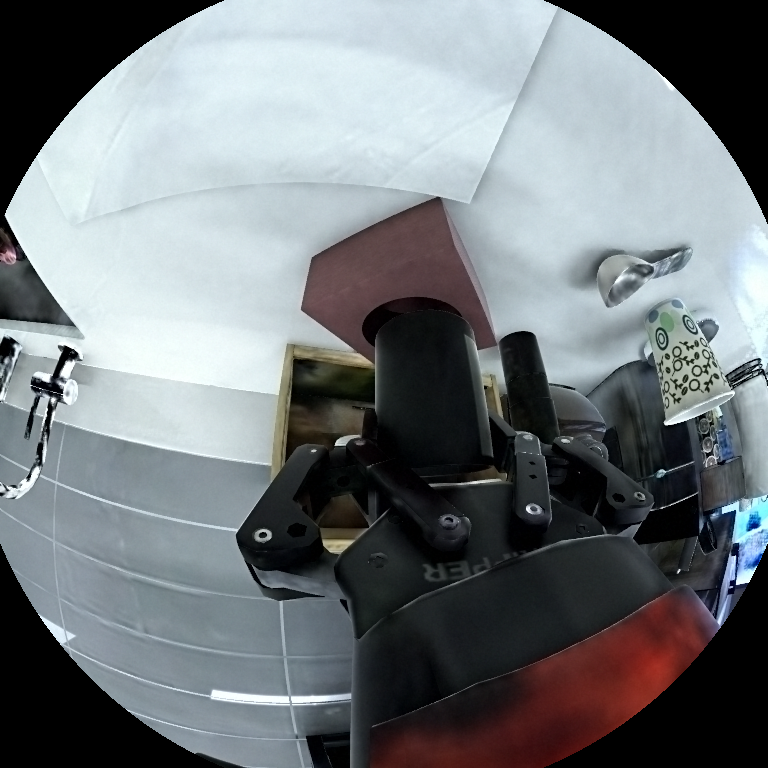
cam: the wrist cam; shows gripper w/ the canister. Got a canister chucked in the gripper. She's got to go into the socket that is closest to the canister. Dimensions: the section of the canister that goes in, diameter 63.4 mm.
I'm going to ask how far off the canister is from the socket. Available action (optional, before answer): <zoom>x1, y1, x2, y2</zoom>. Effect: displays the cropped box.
<zoom>310, 260, 590, 540</zoom>
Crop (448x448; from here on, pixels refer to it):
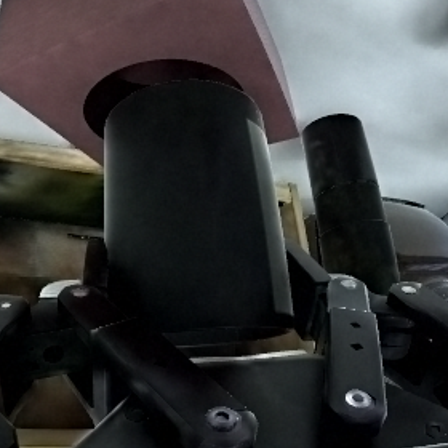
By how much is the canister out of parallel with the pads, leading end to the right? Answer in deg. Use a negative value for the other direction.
0
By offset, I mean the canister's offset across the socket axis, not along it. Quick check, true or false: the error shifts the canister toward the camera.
False
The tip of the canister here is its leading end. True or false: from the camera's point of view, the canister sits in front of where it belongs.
False
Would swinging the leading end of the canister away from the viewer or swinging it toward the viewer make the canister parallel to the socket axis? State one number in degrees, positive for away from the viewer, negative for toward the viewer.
1
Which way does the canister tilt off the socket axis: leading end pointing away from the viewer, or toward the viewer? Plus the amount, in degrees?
toward, 1 degree
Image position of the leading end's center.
[183, 124]
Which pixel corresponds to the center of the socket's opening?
[165, 112]
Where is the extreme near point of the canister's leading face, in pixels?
[180, 77]
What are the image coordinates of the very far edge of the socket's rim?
[169, 152]
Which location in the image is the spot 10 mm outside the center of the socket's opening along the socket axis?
[166, 134]
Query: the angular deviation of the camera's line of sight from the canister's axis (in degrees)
58 degrees
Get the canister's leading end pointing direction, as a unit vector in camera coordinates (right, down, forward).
[-0.02, -0.92, 0.39]
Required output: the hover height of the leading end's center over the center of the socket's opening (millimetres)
4.1 mm
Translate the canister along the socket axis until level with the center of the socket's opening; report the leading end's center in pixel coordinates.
[182, 116]
